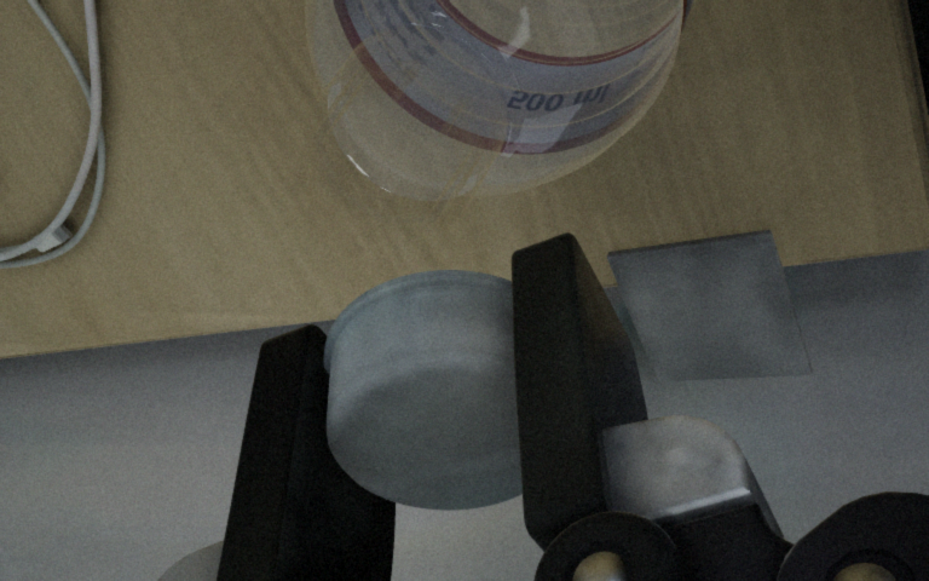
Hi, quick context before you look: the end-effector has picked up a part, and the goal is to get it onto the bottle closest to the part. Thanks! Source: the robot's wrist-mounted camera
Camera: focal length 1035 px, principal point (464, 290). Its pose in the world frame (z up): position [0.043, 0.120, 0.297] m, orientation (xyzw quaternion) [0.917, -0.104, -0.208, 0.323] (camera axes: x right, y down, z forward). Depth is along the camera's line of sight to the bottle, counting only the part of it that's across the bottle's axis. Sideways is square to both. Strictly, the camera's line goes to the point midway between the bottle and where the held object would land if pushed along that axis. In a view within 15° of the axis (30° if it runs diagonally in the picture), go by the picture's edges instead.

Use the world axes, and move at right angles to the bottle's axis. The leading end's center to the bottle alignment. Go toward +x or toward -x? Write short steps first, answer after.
Move to the right ≈ -19.1 mm, along [0.72, -0.69, 0.00]
Move further from the camera ≈ 2.1 mm, along [-0.69, -0.72, 0.00]
x: -19.1 × 0.72 + 2.1 × -0.69 = -15.2 mm
Answer: -x
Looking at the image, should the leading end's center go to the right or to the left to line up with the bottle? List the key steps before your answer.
Leading end at (449, 360), bottle at (387, 161)
Gap along the axis ≈ 27.5 mm
Pushed straight on, it lands at (515, 221)
Its miss has a component of 140.9 px to the right
Scale that way ≈ 7.36 px/mm
Offset = 140.9 / 7.36 = 19.1 mm
Answer: left
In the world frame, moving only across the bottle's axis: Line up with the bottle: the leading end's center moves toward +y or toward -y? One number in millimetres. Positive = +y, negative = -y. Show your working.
Move to the right ≈ -19.1 mm, along [0.72, -0.69, 0.00]
Move further from the camera ≈ 2.1 mm, along [-0.69, -0.72, 0.00]
y: -19.1 × -0.69 + 2.1 × -0.72 = 11.7 mm
Answer: 11.7
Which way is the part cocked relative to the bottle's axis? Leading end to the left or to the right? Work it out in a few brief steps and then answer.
Leading end at (449, 360)
10 mm back along its center line: (449, 427)
If it were straight, that would be at (420, 422)
The difference has a component of 27.7 px to the right
At about 9.03 px/mm, that's 27.7 / 9.03 = 3.1 mm
Its back end leans asin(3.1 / 10) = 18° that way, so its leading end points to the left
Answer: left
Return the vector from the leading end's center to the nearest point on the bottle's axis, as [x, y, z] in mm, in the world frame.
[-15.2, 11.8, 0.0]
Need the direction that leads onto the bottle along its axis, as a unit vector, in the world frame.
[0.00, 0.00, -1.00]
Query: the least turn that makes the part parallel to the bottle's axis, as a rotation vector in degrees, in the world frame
[-8, -17, 0]
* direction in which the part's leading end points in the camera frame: [-0.01, -0.69, 0.72]
